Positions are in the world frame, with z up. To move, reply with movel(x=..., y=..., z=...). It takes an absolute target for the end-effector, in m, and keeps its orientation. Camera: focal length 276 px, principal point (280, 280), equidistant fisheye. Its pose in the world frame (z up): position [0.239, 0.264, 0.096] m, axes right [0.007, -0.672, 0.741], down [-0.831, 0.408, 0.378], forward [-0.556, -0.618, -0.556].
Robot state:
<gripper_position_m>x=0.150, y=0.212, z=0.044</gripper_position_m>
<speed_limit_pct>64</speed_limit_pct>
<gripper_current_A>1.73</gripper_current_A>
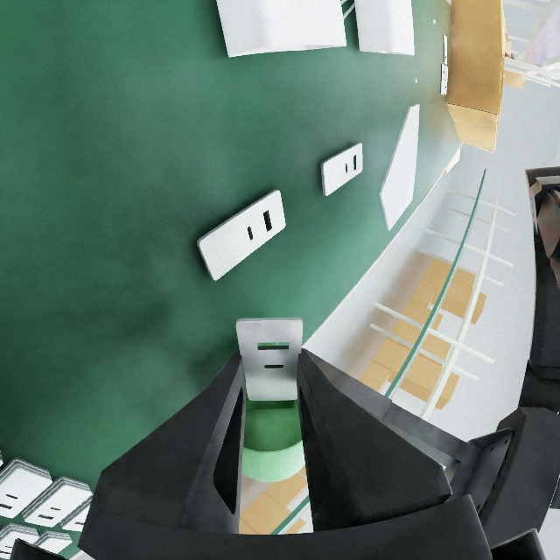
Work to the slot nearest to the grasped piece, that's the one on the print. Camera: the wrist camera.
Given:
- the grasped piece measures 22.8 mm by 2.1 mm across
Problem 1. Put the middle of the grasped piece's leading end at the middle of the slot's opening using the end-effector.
movel(x=0.147, y=0.215, z=0.043)
